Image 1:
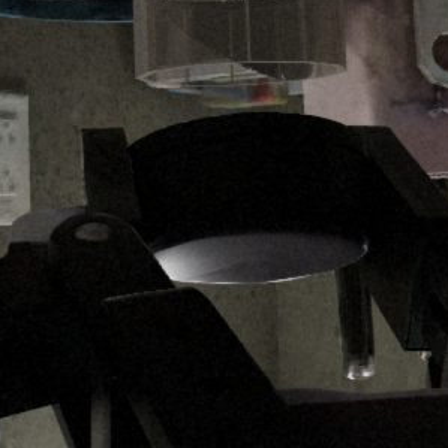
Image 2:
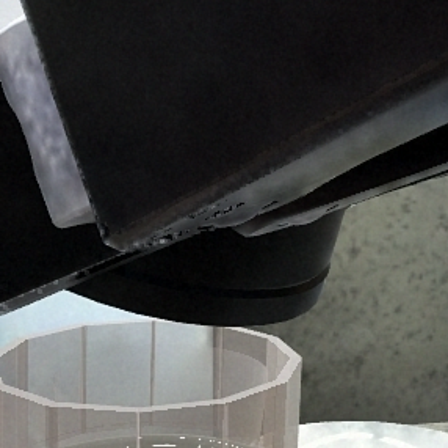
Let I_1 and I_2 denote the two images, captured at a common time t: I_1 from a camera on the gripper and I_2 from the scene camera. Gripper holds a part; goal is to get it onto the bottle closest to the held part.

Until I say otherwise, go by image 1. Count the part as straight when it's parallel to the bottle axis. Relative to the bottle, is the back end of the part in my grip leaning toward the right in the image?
Yes
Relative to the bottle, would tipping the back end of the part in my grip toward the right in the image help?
No
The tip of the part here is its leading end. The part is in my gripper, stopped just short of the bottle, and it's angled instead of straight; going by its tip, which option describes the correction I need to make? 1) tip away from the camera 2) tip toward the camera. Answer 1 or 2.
2
